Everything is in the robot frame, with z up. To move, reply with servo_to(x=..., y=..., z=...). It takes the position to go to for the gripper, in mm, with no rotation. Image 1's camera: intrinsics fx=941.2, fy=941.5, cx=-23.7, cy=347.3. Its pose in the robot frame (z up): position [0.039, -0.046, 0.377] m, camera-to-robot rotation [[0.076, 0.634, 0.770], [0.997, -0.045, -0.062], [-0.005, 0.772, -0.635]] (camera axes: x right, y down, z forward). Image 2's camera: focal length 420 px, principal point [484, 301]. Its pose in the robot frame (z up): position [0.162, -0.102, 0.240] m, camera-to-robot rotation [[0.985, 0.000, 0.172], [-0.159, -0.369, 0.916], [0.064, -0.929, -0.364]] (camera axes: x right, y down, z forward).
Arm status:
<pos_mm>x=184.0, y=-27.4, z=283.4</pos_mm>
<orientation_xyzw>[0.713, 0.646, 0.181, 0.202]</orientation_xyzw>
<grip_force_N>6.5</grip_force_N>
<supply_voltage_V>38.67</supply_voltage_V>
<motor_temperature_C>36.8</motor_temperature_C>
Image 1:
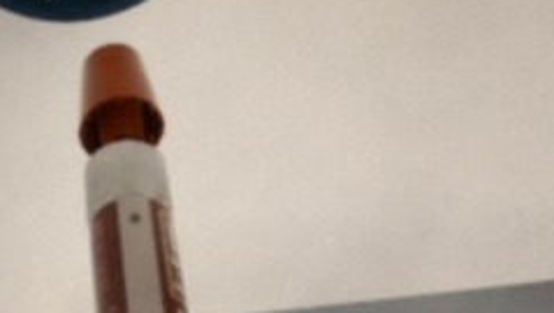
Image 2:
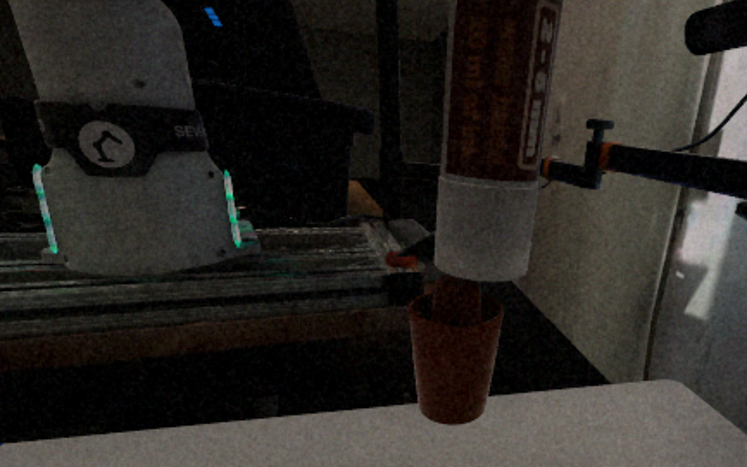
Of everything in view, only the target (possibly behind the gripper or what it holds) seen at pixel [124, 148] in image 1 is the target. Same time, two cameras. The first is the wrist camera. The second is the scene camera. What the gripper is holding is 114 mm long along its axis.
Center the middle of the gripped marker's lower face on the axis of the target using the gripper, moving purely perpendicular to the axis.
servo_to(x=179.7, y=-27.5, z=283.4)

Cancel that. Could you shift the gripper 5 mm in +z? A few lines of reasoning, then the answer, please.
Now at x=184.0, y=-27.4, z=283.4
Move by x=0.0, y=0.0, z=5.0
x: 184.0 + 0.0 = 184.0
y: -27.4 + 0.0 = -27.4
z: 283.4 + 5.0 = 288.4
=> servo_to(x=184.0, y=-27.4, z=288.4)
